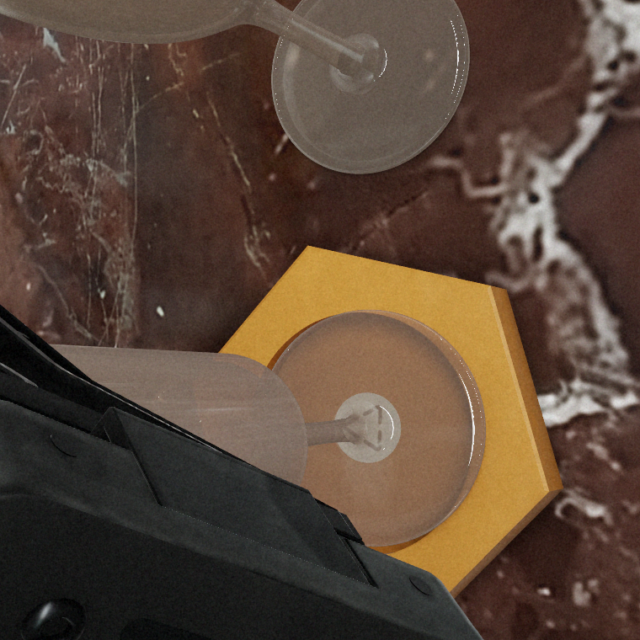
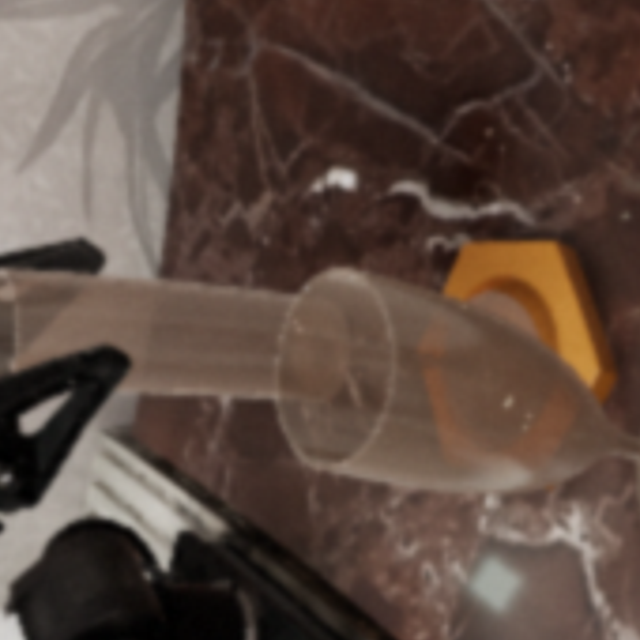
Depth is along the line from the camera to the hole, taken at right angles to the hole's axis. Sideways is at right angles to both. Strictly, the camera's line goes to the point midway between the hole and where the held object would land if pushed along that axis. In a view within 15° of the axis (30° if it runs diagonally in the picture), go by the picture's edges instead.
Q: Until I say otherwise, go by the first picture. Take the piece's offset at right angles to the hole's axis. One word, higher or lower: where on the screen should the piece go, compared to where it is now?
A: lower
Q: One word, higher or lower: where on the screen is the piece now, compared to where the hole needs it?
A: higher
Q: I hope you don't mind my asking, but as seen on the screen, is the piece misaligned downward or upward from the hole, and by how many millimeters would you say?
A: Upward, 1.8 mm
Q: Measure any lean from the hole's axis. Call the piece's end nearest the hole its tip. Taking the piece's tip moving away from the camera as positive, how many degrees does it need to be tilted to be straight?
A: -5°
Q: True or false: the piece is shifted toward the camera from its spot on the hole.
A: True
